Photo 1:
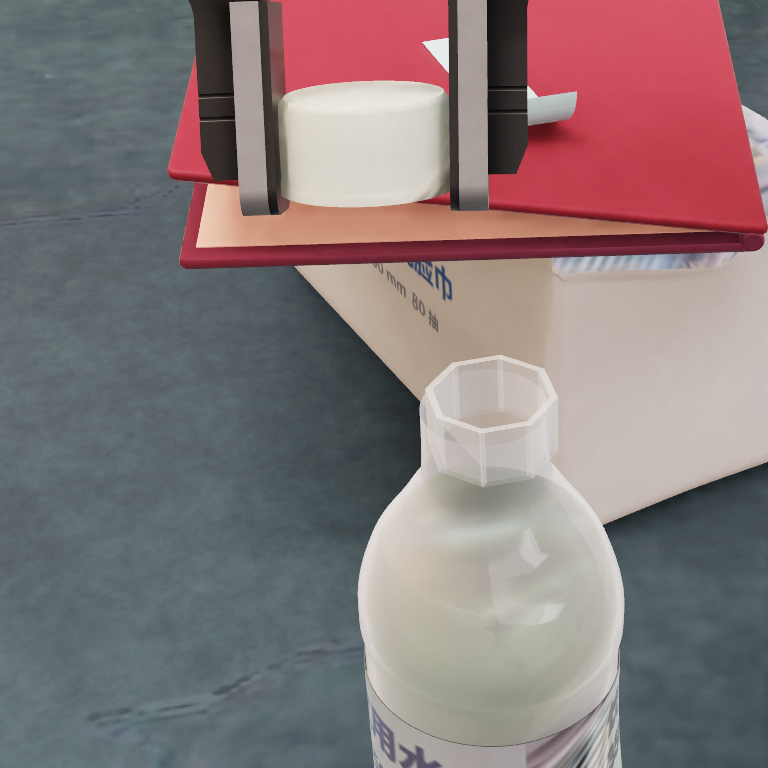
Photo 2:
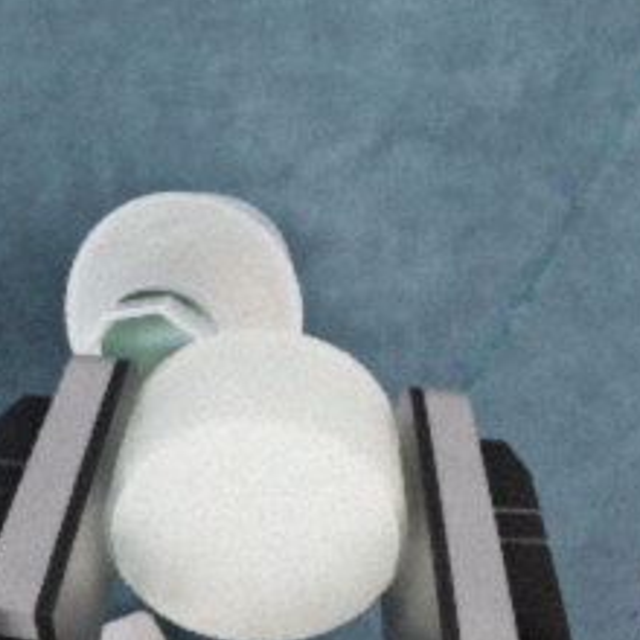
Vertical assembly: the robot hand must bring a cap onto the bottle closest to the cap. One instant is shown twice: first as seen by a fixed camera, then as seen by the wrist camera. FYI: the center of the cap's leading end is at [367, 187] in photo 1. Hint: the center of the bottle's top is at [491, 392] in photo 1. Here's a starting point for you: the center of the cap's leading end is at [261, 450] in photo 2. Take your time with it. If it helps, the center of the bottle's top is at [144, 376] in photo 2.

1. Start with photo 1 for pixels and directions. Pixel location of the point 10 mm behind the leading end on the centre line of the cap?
[365, 132]

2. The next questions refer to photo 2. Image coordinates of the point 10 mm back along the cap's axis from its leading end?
[257, 504]

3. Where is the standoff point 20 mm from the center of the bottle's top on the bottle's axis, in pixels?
[124, 405]

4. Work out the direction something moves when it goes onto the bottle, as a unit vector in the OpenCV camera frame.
[0.01, -0.18, 0.98]

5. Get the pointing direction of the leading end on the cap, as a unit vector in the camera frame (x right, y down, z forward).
[0.04, -0.48, 0.88]

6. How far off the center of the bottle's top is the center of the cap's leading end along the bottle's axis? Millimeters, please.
49.7 mm

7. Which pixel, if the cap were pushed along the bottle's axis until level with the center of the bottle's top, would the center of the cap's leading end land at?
[265, 363]

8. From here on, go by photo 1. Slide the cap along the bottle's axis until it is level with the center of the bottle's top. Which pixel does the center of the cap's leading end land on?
[383, 408]

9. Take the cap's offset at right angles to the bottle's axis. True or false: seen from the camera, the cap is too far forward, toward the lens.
True

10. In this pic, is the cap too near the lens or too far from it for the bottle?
Too near

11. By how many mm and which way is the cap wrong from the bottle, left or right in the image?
21.2 mm left

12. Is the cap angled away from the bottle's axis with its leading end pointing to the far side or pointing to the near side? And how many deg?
18° to the near side

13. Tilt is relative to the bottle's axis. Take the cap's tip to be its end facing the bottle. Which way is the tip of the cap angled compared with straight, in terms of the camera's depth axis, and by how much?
Toward the camera, 18°

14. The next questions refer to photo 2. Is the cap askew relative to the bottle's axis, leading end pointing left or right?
right

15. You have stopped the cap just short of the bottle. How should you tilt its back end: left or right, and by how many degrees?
Right, 2°
